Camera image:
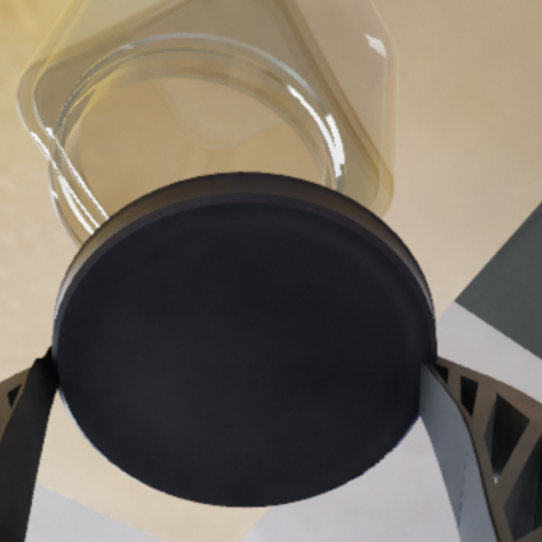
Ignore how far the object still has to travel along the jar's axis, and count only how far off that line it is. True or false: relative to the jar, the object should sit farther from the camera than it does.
False
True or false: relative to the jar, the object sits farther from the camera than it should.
True
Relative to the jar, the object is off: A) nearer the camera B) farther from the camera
B
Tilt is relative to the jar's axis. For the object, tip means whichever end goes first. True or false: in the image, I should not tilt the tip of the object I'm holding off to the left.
True
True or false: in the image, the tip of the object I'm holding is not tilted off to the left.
False
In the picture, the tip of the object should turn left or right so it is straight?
right
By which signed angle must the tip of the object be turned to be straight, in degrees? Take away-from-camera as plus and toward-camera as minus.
-8°
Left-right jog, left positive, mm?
18.4 mm
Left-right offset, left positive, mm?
-18.4 mm
